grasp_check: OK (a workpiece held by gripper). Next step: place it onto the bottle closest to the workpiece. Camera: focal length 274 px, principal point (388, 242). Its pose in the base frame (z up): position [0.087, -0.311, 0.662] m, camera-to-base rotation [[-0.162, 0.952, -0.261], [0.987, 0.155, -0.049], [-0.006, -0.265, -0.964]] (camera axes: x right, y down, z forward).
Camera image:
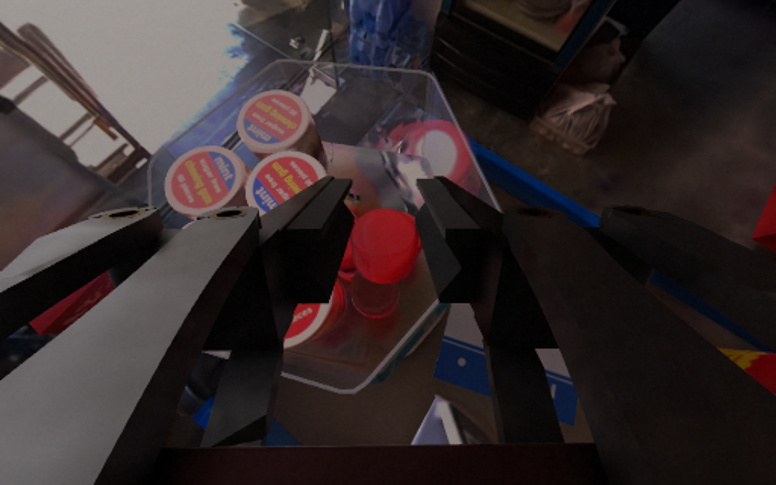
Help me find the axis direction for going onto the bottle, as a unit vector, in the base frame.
[0.00, 0.00, -1.00]
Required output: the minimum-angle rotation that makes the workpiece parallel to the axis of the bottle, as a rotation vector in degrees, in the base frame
[-3, 22, 0]
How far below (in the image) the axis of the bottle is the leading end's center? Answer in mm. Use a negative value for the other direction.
-13
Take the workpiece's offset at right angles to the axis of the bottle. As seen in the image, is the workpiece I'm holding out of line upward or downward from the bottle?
upward
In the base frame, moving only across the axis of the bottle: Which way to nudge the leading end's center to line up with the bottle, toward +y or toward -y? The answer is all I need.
-y
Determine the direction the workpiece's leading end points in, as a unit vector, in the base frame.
[0.38, 0.05, -0.92]
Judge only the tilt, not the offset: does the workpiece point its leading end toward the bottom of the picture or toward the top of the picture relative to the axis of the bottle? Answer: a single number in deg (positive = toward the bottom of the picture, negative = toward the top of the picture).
22
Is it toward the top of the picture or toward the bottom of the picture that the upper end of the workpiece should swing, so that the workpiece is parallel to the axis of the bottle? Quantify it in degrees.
down, 22 degrees
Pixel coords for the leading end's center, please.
(384, 256)
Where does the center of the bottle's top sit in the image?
(372, 287)
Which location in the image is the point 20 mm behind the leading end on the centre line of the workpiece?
(384, 229)
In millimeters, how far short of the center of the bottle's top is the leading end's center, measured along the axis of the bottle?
Can't tell exactly when looking along the axis: about 10 to 25 mm. A side view would help.
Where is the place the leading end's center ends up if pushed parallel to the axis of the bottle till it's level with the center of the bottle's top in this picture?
(385, 262)
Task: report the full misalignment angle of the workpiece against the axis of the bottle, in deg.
22 degrees
